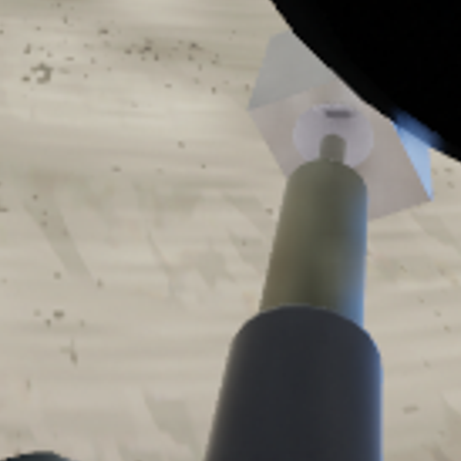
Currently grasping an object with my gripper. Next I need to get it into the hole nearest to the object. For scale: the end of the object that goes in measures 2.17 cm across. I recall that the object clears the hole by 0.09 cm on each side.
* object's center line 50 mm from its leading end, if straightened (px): [320, 257]
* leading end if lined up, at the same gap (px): [332, 144]
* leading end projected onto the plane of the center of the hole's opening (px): [333, 138]
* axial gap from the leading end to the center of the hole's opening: 4 mm
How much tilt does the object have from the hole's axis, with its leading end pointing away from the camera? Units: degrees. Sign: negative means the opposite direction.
4
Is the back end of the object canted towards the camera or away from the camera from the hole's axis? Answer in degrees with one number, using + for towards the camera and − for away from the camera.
4
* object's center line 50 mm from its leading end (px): [319, 246]
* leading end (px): [333, 145]
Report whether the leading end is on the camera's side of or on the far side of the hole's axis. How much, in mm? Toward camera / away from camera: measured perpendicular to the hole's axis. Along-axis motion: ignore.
0 mm
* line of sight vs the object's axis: 29°
